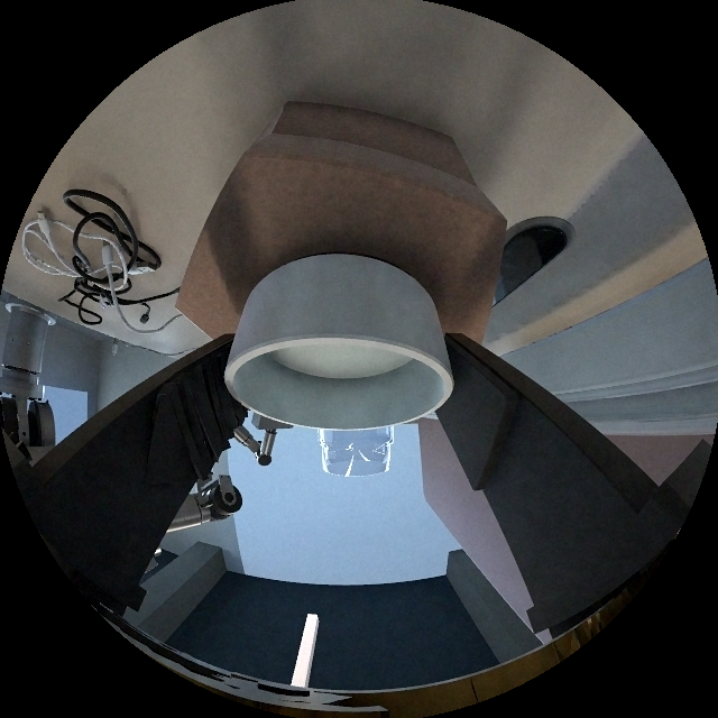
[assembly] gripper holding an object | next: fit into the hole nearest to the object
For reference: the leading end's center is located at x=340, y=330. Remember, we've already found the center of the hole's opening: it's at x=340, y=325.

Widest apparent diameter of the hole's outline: 180 px
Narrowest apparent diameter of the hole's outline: 115 px
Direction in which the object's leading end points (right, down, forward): [-0.01, -0.86, 0.51]
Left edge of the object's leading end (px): x=249, y=328
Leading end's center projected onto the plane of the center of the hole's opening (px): x=340, y=313
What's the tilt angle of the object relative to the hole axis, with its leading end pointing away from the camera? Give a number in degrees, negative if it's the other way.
+1.1
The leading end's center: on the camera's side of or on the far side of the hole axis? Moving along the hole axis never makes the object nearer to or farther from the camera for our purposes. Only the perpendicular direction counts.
Camera's side
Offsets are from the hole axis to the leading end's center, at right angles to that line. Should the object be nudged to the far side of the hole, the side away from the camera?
Yes
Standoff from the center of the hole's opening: 8 mm
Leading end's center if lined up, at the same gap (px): x=340, y=342
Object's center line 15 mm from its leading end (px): x=338, y=367
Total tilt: 1.5°
